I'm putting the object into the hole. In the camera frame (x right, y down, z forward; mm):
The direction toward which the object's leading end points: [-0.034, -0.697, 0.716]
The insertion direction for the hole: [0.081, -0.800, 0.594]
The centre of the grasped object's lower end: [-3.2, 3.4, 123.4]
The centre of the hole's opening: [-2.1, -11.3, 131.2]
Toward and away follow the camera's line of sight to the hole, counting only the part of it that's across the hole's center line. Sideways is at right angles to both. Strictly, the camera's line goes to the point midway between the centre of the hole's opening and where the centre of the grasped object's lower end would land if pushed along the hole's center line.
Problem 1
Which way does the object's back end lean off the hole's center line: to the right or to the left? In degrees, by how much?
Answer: Right, 5.7°
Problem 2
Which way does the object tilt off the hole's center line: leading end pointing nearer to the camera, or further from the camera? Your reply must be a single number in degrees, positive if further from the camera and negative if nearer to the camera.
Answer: 9.8
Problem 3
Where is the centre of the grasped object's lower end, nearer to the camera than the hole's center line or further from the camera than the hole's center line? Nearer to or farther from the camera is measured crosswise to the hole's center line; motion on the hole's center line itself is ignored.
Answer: Further
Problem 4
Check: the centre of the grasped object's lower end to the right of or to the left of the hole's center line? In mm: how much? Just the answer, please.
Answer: 0 mm
